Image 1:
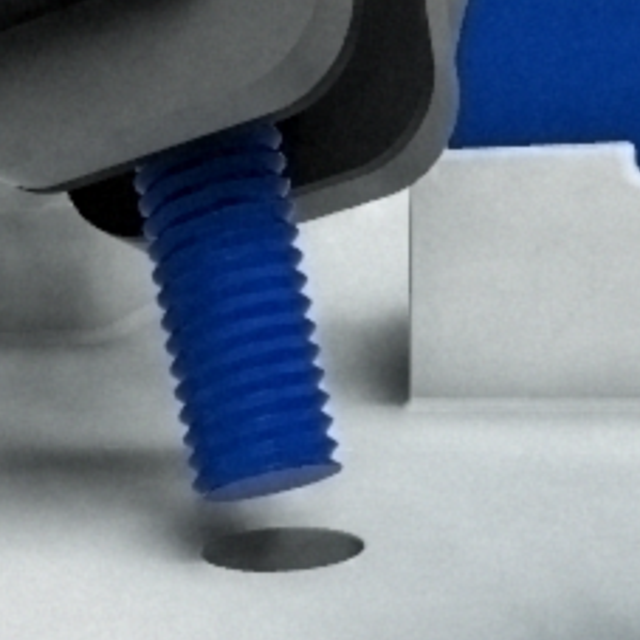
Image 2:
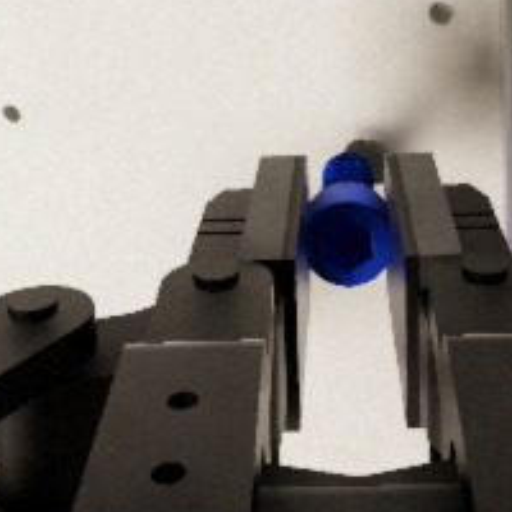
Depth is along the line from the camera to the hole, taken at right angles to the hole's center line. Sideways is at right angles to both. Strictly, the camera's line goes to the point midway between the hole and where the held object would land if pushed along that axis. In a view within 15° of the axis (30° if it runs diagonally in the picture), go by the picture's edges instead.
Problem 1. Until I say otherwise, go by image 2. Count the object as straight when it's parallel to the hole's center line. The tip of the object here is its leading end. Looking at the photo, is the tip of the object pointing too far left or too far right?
It's pointing too far left.
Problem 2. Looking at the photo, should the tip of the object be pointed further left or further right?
It should be pointed further right.
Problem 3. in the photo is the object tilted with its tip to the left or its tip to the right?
left
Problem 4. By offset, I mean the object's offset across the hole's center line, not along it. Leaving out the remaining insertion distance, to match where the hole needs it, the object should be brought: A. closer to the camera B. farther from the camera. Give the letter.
A
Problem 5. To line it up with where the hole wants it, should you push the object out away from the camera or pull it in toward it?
Pull in
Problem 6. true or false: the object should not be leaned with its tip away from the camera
true
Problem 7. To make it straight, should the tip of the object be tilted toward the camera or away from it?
The tip should be tilted 23° toward the camera.
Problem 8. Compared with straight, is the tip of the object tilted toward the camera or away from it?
The tip is tilted 23° away from the camera.
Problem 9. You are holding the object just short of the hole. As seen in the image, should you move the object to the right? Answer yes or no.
Yes
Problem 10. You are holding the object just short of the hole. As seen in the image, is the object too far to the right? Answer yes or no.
No
